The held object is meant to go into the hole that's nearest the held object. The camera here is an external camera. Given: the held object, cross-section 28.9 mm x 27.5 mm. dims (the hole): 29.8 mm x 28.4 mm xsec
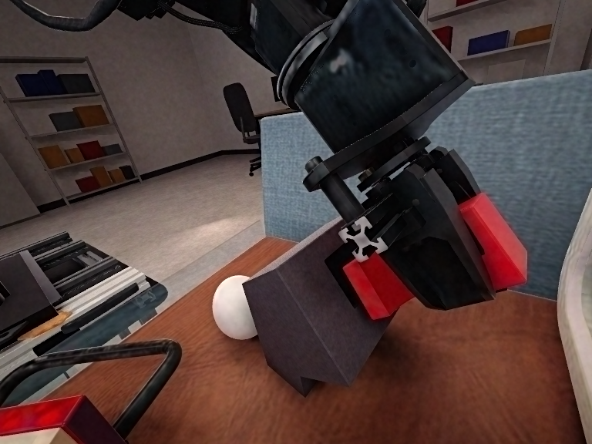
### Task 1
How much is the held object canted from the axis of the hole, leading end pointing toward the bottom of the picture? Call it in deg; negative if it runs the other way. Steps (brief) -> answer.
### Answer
Leading end at (370, 281)
50 mm back along its center line: (473, 242)
If it were straight, that would be at (476, 257)
The difference has a component of 15.8 px toward the top of the picture
At about 2.88 px/mm, that's 15.8 / 2.88 = 5.5 mm
Its tail end leans asin(5.5 / 50) = 6° that way, so its leading end points toward the bottom of the picture
=> 6

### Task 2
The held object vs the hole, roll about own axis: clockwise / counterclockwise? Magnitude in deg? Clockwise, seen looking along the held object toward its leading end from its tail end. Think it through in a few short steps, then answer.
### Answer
Across its leading end, its midline runs from (356, 257) to (384, 305)
Matched to the hole, that would run from (354, 259) to (386, 303)
So it's rolled about 8° clockwise
=> clockwise, 8 degrees

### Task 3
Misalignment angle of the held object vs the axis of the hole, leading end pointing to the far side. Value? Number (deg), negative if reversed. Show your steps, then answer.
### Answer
If it were straight, the held object would be seen about 49° from end-on
It's seen about 54° from end-on
Its tail end leans 54 - 49 = 5° to the far side, so its leading end points to the near side
=> -5

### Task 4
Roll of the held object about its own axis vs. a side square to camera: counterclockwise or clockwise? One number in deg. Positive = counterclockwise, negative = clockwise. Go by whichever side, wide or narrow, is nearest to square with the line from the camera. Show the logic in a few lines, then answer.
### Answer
Across its leading end, its midline runs from (356, 257) to (384, 305)
Square to the camera, that would run from (359, 256) to (382, 308)
So it's rolled about 12° counterclockwise
=> 12
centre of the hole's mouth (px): (354, 269)
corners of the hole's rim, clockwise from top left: (323, 260), (354, 234), (381, 276), (354, 309)
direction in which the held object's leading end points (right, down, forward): [-0.57, 0.46, 0.69]
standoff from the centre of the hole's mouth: 5.7 mm
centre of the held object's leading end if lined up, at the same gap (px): (362, 266)
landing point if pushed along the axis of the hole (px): (362, 283)
